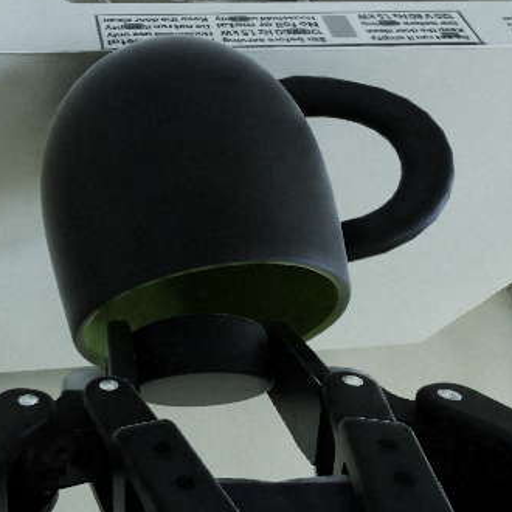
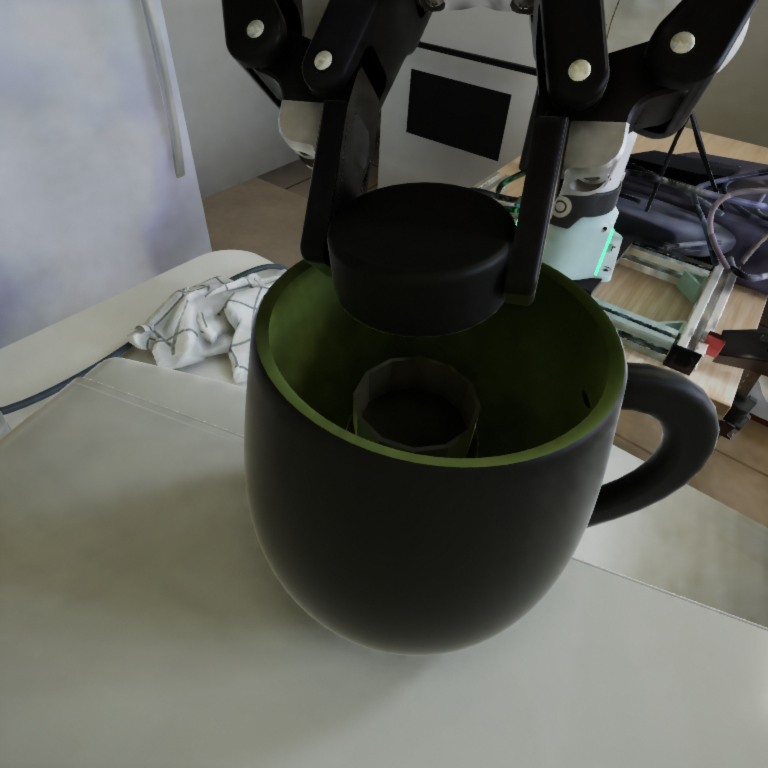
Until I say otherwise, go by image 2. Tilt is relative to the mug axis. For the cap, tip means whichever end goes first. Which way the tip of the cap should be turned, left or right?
It should be turned to the left.
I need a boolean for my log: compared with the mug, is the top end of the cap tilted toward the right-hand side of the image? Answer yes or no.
no
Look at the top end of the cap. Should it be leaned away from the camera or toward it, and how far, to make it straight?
Away from the camera, 2 degrees
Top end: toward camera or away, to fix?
away
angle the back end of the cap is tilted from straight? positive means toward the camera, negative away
+2°
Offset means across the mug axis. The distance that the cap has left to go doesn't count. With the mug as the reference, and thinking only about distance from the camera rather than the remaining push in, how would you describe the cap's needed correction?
Closer to the camera
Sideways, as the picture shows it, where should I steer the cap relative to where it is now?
Further right
